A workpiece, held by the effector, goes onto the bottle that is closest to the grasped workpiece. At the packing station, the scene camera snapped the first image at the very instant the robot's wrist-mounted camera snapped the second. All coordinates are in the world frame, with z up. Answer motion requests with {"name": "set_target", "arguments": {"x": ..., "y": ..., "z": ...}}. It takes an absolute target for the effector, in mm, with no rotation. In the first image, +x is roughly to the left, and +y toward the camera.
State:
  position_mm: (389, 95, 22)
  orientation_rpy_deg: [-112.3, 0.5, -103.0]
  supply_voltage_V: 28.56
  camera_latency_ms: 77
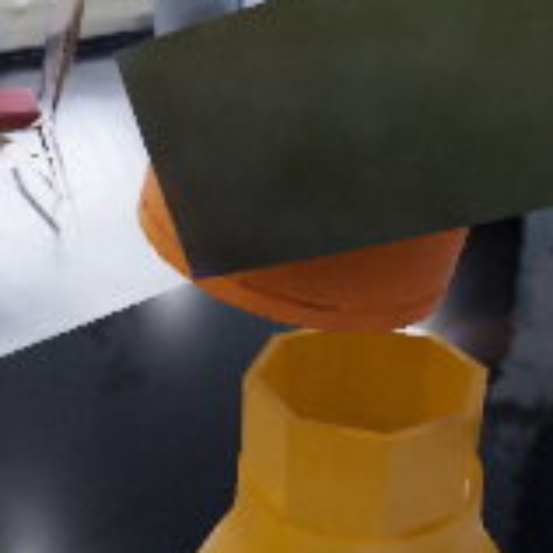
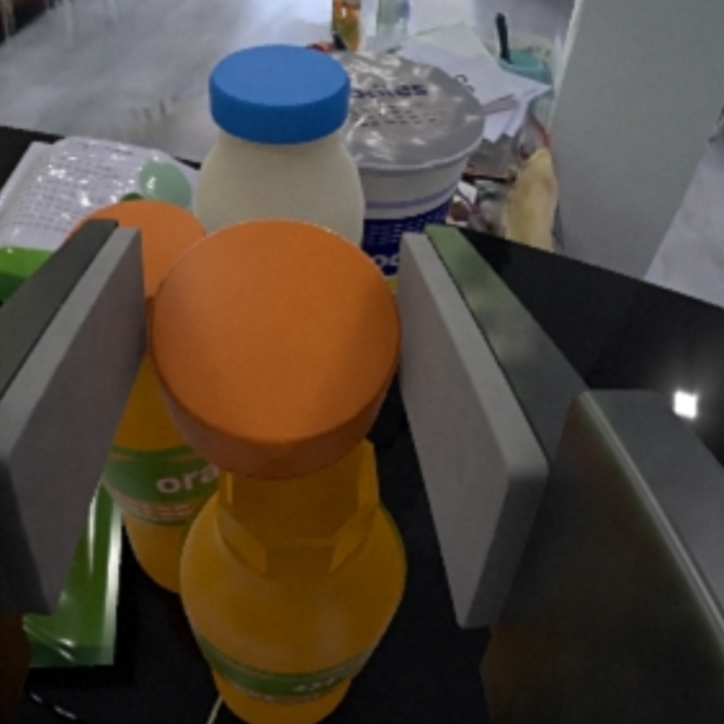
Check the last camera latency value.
77 ms

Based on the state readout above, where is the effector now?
(389, 95, 22)

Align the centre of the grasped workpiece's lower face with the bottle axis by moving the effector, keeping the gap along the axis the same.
{"name": "set_target", "arguments": {"x": 380, "y": 93, "z": 22}}

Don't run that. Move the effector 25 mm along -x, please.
{"name": "set_target", "arguments": {"x": 364, "y": 95, "z": 22}}
